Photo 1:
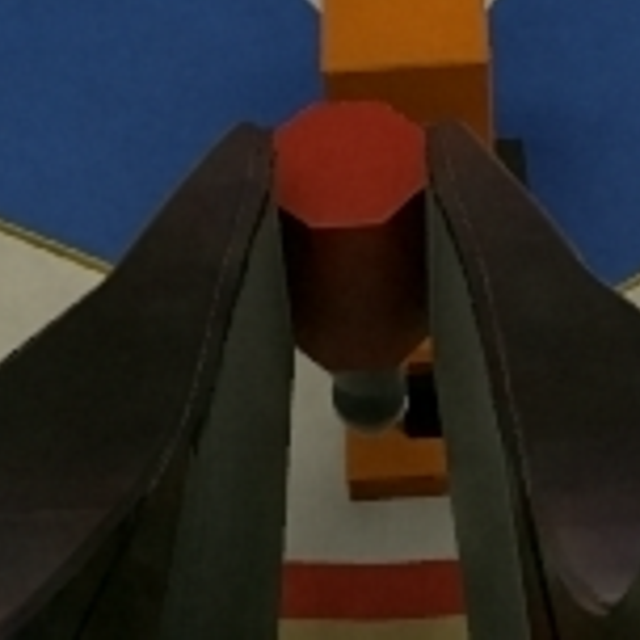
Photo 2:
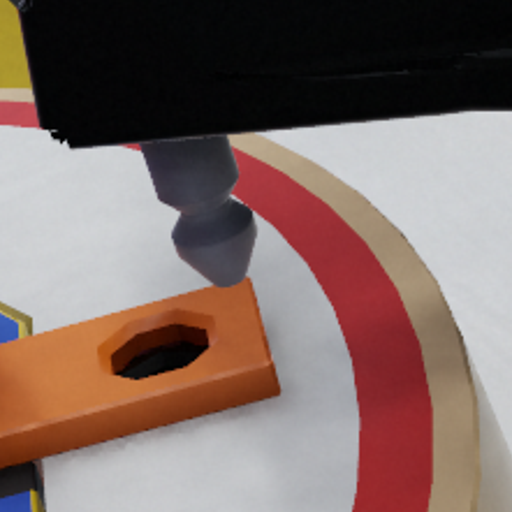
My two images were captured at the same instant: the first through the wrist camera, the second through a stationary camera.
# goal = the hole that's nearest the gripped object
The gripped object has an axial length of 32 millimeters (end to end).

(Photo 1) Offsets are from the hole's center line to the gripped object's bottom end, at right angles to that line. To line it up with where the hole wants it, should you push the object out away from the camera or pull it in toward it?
Push out
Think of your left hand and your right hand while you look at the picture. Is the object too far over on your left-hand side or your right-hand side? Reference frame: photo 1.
It's too far over on the left-hand side.
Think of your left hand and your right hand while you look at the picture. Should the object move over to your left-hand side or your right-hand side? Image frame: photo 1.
It should move over to the right-hand side.
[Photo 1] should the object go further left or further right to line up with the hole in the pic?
further right
